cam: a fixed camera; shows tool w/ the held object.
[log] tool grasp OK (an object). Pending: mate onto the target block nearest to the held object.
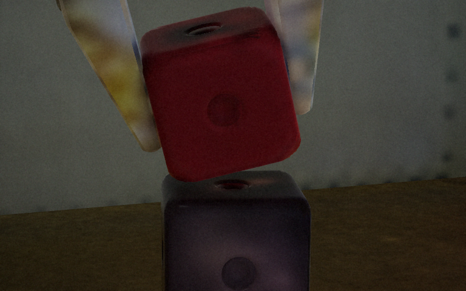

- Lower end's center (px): (232, 152)
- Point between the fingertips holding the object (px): (223, 115)
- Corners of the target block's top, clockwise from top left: (163, 170), (287, 166), (307, 197), (167, 202)
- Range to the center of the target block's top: 27.4 cm
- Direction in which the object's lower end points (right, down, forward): [0.21, 0.92, 0.34]
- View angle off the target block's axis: 76°
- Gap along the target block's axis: 7.5 mm
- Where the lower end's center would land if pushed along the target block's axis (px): (232, 181)
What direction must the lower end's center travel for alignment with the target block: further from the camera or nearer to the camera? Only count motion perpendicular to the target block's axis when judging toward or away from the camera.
Nearer
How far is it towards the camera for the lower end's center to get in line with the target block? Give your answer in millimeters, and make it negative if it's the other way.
+1.9
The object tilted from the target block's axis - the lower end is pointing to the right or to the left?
Right
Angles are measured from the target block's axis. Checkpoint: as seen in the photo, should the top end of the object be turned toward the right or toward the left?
right
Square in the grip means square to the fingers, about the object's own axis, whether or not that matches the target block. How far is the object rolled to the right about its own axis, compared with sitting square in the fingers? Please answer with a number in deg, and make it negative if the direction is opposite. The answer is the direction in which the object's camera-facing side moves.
-1
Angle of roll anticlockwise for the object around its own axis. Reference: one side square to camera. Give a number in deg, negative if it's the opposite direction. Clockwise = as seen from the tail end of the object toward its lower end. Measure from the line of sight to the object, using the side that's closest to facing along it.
+1
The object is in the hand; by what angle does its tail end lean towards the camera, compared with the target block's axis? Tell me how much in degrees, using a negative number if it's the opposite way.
+8
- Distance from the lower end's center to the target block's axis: 1.9 mm
